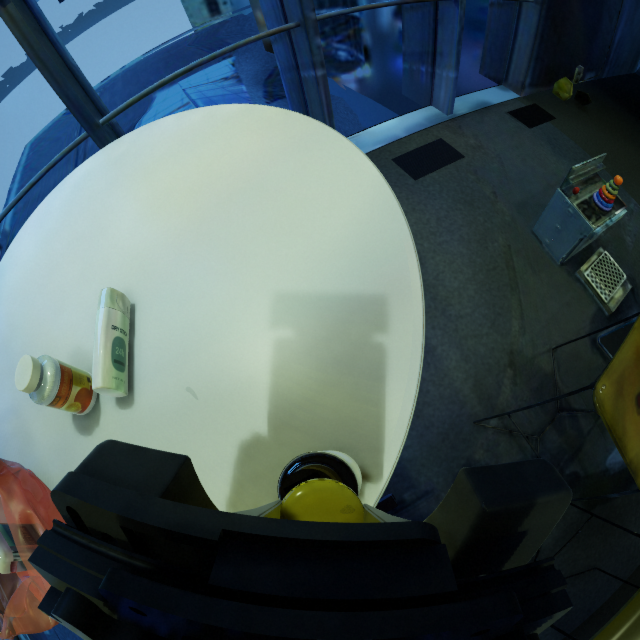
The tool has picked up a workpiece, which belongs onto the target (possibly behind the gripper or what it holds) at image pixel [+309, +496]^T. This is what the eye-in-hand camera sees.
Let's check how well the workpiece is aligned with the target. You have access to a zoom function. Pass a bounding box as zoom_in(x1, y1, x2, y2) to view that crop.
zoom_in(260, 430, 430, 600)
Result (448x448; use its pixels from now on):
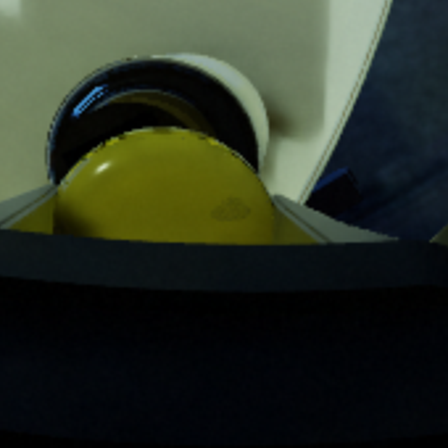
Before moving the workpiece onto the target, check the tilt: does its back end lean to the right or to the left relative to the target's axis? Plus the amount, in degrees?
7.9 degrees right
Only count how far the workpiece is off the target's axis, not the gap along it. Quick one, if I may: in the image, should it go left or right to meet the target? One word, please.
left
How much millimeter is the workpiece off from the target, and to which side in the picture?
8 mm to the right
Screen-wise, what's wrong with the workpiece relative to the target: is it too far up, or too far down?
It's too far down on the screen.
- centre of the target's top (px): (130, 176)
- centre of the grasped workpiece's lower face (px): (162, 227)
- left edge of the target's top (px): (53, 172)
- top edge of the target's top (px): (130, 100)
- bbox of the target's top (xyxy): [54, 101, 208, 249]
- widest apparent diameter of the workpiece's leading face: 214 px
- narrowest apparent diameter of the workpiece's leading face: 196 px
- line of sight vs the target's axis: 13.6 degrees
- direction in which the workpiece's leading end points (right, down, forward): [0.01, 0.40, 0.92]
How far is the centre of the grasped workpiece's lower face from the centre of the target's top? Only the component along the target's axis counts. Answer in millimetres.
Unclear from nearly end-on: probably 7 to 26 mm. A side view would settle it.
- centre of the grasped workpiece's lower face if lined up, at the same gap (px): (119, 184)
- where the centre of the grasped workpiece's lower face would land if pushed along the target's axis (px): (171, 216)
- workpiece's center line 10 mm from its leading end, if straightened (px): (154, 238)
